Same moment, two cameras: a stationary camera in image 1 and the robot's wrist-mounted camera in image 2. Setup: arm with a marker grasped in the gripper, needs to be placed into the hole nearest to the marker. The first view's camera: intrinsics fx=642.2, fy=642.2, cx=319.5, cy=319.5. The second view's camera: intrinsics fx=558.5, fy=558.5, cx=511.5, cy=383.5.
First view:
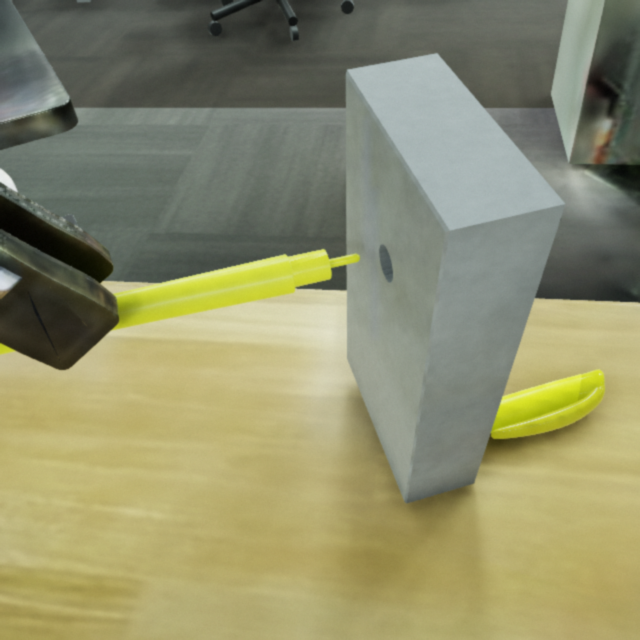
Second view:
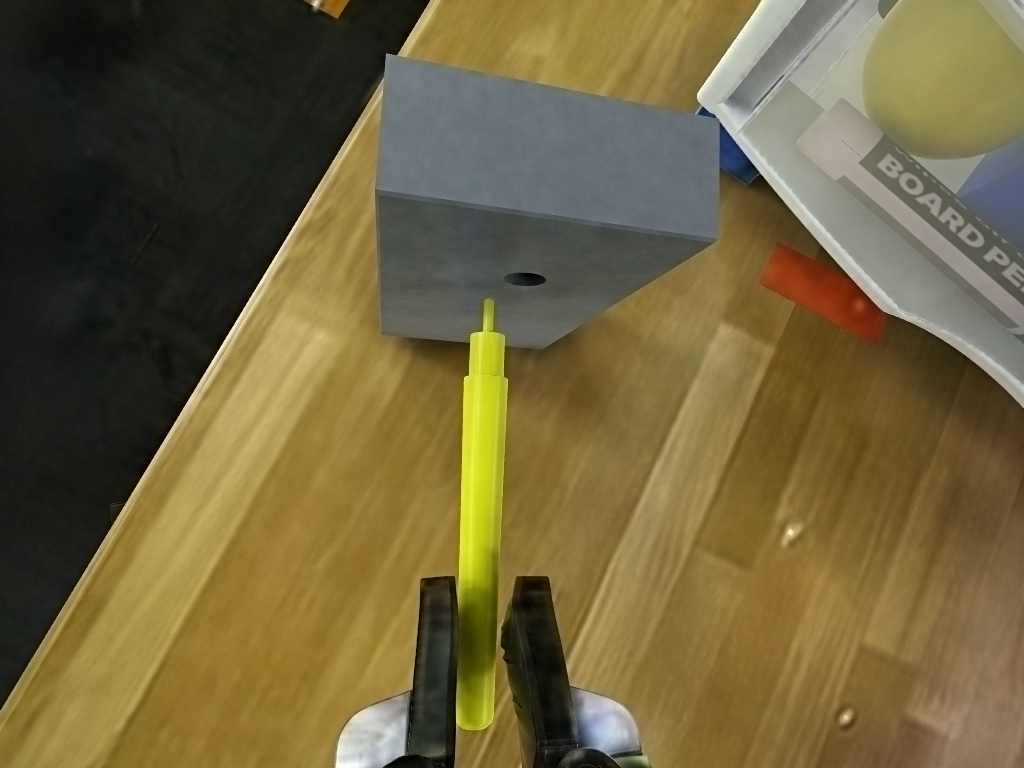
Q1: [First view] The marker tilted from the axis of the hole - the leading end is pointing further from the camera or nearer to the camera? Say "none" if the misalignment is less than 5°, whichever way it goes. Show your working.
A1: If it were straight, the marker would be seen about 76° from end-on
It's seen about 74° from end-on
Its tail end leans 76 - 74 = 2° nearer to the camera, so its leading end points further from the camera
=> none
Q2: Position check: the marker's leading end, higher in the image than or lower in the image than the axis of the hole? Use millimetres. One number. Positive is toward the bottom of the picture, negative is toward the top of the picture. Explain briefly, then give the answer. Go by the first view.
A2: Leading end at (359, 257), hole at (386, 263)
Gap along the axis ≈ 4.7 mm
Pushed straight in, it lands at (375, 253)
Its miss has a component of 12.2 px toward the top of the picture
Scale that way ≈ 3.65 px/mm
Offset = 12.2 / 3.65 = 3.3 mm
=> -3.3
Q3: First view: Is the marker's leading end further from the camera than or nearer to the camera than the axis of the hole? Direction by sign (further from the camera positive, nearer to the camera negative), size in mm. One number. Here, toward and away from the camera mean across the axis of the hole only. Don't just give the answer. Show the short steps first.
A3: The first view: leading end at (359, 257), hole at (386, 263)
The second view: leading end at (489, 298), hole at (524, 279)
Let g be the gap along the axis, d the offset away from the first view's camera, and s the offset downward in the first view
s ≈ -3.3 mm
In the first view it looks 6.7 mm out along the axis: 0.96 g + 0.27 d = 6.7
In the second view it looks -8.6 mm across the axis (right is positive): -0.84 d + 0.54 s = -8.6
Solving: g = 4.7 mm, d = 8.1 mm
=> 8.1
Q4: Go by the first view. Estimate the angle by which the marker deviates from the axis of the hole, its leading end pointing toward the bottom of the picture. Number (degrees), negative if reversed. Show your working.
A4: Leading end at (359, 257)
50 mm back along its center line: (181, 295)
If it were straight, that would be at (182, 298)
The difference has a component of 2.3 px toward the top of the picture
At about 3.77 px/mm, that's 2.3 / 3.77 = 0.6 mm
Its tail end leans asin(0.6 / 50) = 1° that way, so its leading end points toward the bottom of the picture
=> 1
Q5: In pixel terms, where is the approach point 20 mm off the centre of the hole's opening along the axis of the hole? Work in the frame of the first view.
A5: (314, 280)
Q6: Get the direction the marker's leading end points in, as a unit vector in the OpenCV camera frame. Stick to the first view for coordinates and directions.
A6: [0.96, -0.22, 0.19]
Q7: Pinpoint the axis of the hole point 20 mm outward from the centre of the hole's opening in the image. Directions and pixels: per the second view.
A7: (520, 359)
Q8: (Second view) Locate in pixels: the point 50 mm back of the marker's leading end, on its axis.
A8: (481, 502)
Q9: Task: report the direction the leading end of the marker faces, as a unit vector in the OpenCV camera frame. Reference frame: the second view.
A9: [0.03, -0.99, 0.15]
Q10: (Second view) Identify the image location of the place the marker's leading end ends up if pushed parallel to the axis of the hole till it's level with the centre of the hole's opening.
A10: (490, 280)
